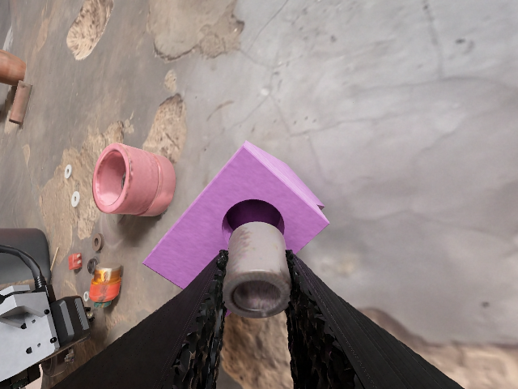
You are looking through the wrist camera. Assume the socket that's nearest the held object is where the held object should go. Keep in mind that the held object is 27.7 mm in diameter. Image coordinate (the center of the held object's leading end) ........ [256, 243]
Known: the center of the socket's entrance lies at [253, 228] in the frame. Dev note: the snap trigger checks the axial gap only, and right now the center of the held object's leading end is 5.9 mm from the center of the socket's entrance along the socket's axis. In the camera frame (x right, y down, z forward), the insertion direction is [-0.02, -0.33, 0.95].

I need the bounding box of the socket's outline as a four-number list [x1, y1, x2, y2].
[221, 199, 284, 255]

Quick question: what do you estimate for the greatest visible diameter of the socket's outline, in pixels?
63 px

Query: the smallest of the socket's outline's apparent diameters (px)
56 px

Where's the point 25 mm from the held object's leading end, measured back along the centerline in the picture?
[257, 287]

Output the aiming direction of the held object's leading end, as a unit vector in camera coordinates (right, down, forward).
[-0.01, -0.48, 0.88]

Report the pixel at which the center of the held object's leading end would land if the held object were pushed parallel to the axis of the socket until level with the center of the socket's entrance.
[256, 237]

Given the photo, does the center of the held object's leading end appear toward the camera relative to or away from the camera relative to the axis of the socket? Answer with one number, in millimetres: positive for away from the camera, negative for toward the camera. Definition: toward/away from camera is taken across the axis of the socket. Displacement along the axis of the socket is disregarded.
5

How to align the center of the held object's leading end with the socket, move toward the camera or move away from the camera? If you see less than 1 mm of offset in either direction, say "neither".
Toward

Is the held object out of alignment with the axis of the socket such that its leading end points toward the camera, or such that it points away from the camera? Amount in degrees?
Toward, 9 degrees

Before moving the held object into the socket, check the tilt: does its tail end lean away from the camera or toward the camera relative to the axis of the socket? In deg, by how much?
Away, 9 degrees

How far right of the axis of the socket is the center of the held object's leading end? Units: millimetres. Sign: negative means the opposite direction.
2
